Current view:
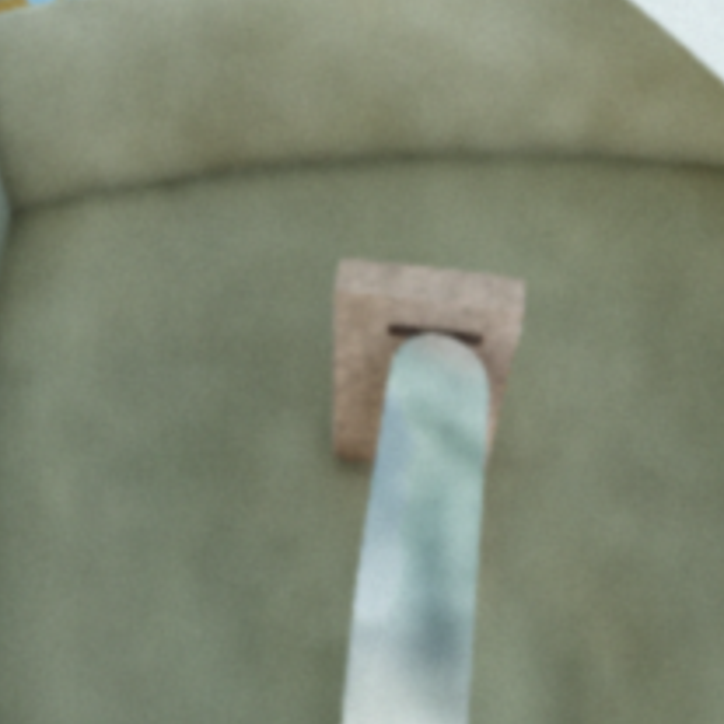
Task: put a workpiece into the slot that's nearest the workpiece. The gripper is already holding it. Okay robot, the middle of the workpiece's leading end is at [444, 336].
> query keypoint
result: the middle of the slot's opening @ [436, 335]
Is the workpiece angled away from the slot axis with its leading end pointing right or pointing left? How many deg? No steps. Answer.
Right, 1°

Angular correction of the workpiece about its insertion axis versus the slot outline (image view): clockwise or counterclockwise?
counterclockwise

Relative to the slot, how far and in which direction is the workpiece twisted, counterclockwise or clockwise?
It's twisted 10° clockwise.

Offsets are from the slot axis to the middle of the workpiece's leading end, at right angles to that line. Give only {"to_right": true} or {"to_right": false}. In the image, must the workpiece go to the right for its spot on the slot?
{"to_right": false}

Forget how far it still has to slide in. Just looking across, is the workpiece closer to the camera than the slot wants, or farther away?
closer

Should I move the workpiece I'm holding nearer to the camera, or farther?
I should move it farther.

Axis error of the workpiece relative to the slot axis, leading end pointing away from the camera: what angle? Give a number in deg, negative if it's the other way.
0

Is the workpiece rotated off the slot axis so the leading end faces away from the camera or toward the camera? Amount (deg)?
0°

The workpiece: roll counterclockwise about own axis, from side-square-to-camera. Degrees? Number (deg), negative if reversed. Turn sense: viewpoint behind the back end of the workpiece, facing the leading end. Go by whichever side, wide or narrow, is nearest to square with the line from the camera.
-12

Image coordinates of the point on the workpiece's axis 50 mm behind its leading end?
[431, 465]

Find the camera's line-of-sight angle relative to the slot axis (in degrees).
42°

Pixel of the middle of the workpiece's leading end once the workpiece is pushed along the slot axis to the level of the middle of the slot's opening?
[444, 329]

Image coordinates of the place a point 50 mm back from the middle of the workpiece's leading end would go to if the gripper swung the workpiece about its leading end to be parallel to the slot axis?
[435, 465]
